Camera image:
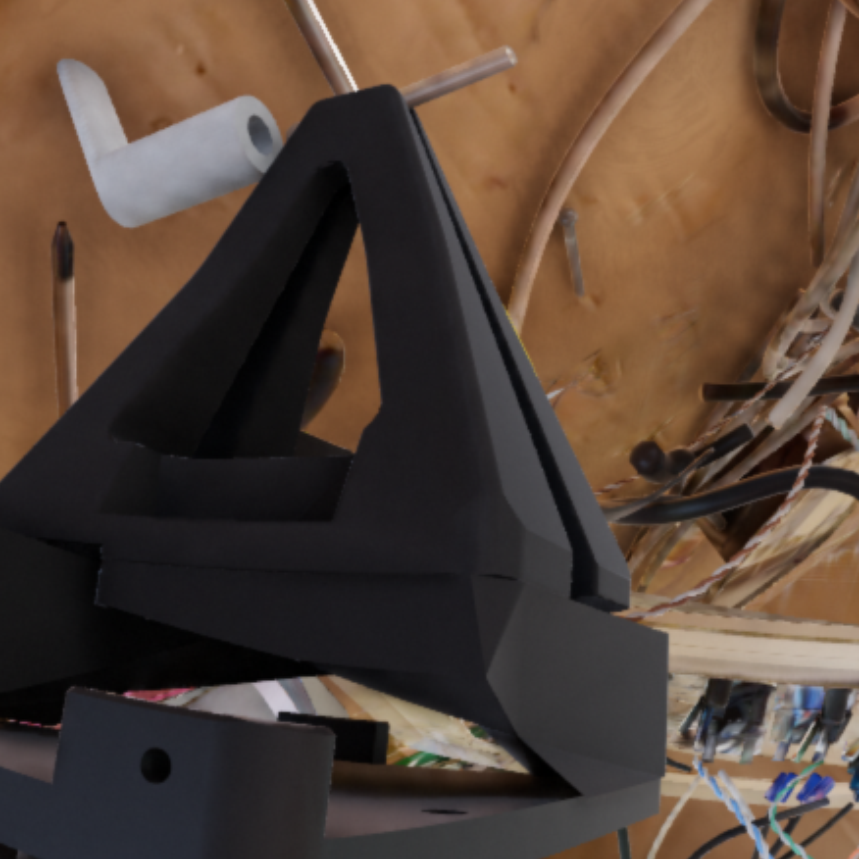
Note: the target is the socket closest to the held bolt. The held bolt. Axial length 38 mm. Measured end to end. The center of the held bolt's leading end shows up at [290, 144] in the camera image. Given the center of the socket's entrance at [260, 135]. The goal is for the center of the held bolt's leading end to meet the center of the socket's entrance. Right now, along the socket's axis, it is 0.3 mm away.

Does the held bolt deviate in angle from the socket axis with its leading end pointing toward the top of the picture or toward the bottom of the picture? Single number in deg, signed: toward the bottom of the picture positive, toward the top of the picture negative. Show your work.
Leading end at [290, 144]
30 mm back along its center line: [464, 73]
If it were straight, that would be at [462, 76]
The difference has a component of 2.5 px toward the top of the picture
At about 6.84 px/mm, that's 2.5 / 6.84 = 0.4 mm
Its rear end leans asin(0.4 / 30) = 1° that way, so its leading end points toward the bottom of the picture
Final answer: 1

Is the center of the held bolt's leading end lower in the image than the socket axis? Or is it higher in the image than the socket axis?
lower

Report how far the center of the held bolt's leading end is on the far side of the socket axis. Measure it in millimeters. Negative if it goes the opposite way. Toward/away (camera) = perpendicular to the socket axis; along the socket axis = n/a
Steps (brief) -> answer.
Leading end at [290, 144], socket at [260, 135]
Gap along the axis ≈ 0.3 mm
Pushed straight in, it lands at [289, 145]
Its miss has a component of 23.4 px to the far side
Scale that way ≈ 3.05 px/mm
Offset = 23.4 / 3.05 = 7.7 mm
Final answer: 7.7

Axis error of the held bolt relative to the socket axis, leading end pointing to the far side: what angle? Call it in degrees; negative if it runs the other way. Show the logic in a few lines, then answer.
If it were straight, the held bolt would be seen about 63° from end-on
It's seen about 66° from end-on
Its rear end leans 66 - 63 = 3° to the far side, so its leading end points to the near side
Final answer: -3

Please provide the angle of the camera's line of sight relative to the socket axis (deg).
61

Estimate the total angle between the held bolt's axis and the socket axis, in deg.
4
